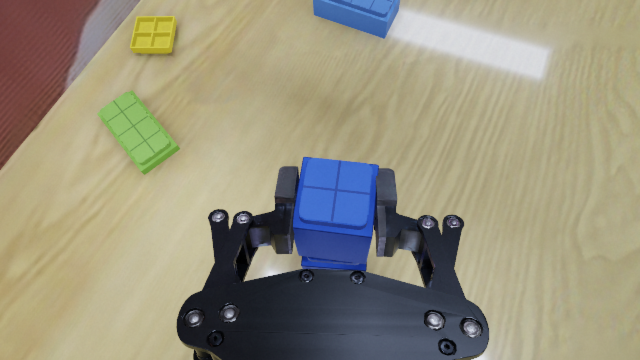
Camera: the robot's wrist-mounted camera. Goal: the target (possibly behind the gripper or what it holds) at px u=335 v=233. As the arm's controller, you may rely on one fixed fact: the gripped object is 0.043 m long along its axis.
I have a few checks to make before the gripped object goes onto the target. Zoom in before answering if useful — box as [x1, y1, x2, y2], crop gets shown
[270, 150, 400, 280]
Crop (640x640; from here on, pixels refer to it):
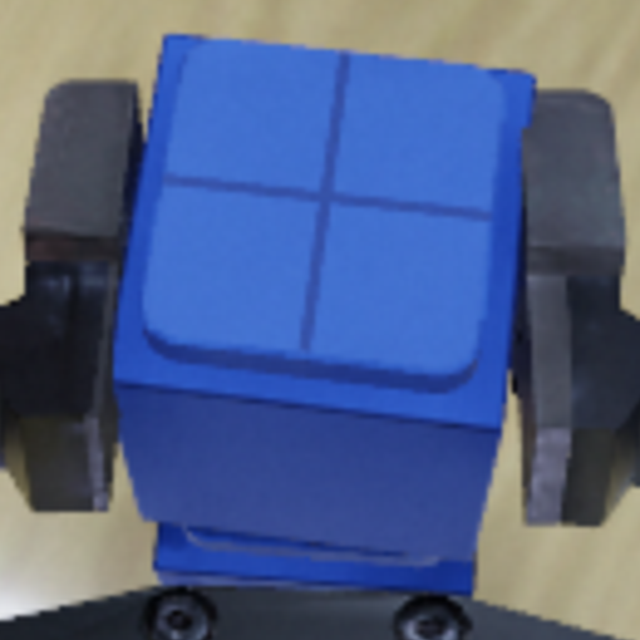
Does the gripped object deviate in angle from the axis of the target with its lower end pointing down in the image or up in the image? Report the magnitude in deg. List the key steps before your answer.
Lower end at (325, 382)
30 mm back along its center line: (325, 262)
If it were straight, that would be at (325, 286)
The difference has a component of 24.5 px up in the image
At about 11.4 px/mm, that's 24.5 / 11.4 = 2.1 mm
Its tail end leans asin(2.1 / 30) = 4° that way, so its lower end points down in the image
Final answer: 4 deg down
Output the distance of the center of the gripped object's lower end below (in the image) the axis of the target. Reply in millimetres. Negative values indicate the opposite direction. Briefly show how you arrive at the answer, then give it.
Lower end at (325, 382), target at (324, 413)
Gap along the axis ≈ 3.0 mm
Pushed straight on, it lands at (325, 390)
Its miss has a component of 22.8 px up in the image
Scale that way ≈ 9.99 px/mm
Offset = 22.8 / 9.99 = 2.3 mm
Final answer: -2.3
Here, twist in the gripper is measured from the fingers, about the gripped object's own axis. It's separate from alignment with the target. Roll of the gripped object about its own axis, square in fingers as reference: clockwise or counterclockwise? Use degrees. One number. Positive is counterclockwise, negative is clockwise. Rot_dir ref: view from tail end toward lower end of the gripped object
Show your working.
Across its lower end, its midline runs from (163, 362) to (489, 402)
Square in the fingers, that would run from (162, 378) to (490, 386)
So it's rolled about 6° clockwise
Final answer: -6
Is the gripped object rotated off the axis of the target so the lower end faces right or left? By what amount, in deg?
0 deg
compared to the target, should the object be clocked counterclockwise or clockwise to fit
counterclockwise
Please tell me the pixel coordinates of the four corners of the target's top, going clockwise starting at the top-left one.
(199, 272), (469, 291), (455, 561), (173, 539)
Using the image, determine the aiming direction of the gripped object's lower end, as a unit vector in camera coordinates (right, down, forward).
[0.03, 0.43, 0.90]
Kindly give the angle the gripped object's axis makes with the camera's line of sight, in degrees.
19
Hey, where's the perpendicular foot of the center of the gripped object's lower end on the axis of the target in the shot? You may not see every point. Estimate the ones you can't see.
(324, 405)
